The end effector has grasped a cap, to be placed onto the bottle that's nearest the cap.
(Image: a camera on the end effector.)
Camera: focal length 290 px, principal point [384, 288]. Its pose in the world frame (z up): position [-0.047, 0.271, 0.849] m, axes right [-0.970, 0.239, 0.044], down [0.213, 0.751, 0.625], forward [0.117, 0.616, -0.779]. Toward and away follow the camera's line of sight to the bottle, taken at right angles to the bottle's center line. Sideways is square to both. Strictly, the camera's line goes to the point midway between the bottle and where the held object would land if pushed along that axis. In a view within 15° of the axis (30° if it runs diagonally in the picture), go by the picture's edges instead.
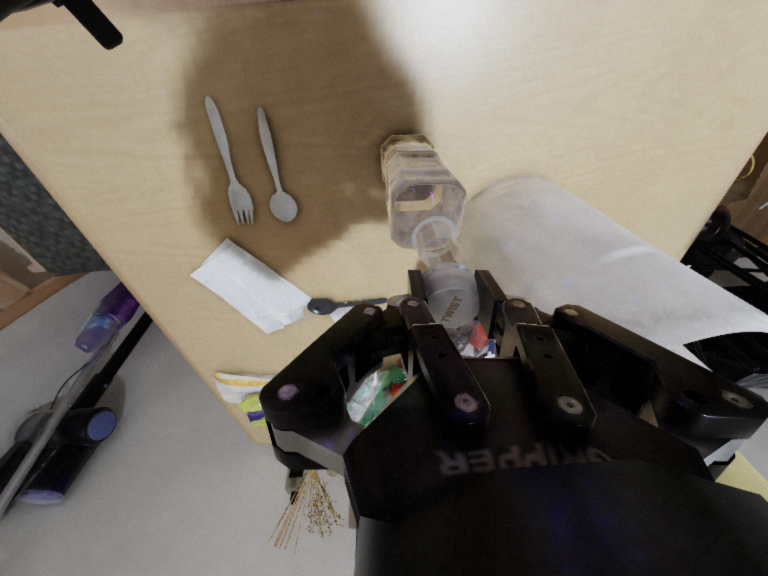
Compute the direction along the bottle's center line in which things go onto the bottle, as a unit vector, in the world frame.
[0.00, 0.00, -1.00]
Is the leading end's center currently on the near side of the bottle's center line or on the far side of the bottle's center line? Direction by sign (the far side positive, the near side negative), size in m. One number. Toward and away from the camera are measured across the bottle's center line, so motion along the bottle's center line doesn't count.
0.0016
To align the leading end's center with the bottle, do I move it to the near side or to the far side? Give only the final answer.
near side
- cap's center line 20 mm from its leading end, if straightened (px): [454, 307]
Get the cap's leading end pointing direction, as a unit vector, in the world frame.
[-0.08, -0.01, -1.00]
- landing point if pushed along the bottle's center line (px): [436, 256]
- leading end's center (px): [446, 284]
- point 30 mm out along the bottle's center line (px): [449, 280]
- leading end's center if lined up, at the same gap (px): [449, 280]
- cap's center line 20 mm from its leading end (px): [451, 308]
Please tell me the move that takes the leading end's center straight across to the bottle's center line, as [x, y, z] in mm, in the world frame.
[-2.3, -2.0, 0.0]
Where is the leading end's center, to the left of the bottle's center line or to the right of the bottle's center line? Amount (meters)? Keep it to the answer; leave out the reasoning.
left, 0.0026 m
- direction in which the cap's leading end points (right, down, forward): [0.03, -0.65, 0.76]
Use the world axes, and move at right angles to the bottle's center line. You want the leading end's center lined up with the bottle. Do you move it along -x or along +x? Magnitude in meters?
-x, 0.0023 m
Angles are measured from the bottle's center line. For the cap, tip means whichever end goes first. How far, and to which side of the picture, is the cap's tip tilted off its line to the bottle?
5° to the right
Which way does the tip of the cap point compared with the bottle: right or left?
Right
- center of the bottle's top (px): [439, 252]
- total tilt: 5°
